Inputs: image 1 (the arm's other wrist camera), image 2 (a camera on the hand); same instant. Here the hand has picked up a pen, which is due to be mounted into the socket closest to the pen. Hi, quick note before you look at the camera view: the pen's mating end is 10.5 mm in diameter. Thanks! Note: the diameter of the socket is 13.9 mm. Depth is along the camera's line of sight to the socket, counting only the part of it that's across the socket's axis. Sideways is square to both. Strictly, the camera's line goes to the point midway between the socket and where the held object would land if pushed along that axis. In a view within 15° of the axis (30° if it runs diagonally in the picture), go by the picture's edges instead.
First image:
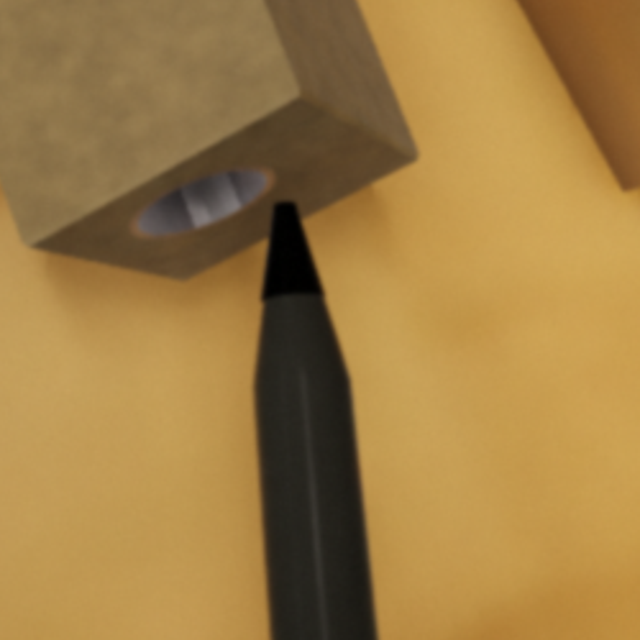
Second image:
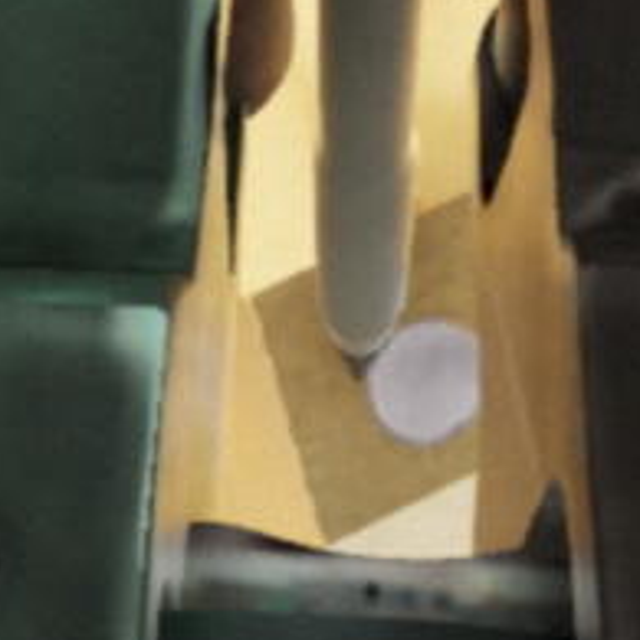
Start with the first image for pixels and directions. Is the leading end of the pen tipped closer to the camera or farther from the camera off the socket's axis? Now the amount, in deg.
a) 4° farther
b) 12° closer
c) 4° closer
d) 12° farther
c
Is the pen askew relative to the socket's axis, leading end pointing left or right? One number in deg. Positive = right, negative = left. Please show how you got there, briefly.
Leading end at (284, 203)
30 mm back along its center line: (310, 499)
If it were straight, that would be at (392, 478)
The difference has a component of 83.9 px left
At about 10.07 px/mm, that's 83.9 / 10.07 = 8.3 mm
Its rear end leans asin(8.3 / 30) = 16° that way, so its leading end points right
=> 16
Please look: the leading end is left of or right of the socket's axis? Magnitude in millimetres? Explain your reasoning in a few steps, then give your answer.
Leading end at (284, 203), socket at (202, 203)
Gap along the axis ≈ 3.1 mm
Pushed straight in, it lands at (273, 176)
Its miss has a component of 76.0 px right
Scale that way ≈ 9.89 px/mm
Offset = 76.0 / 9.89 = 7.7 mm
=> 7.7 mm right
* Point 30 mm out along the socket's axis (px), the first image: (308, 477)
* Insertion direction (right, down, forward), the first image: [-0.36, -0.93, 0.12]
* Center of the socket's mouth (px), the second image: (427, 379)
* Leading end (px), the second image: (359, 373)
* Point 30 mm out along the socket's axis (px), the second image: (361, 269)
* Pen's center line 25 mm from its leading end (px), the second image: (362, 263)
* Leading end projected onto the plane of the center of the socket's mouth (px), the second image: (365, 383)
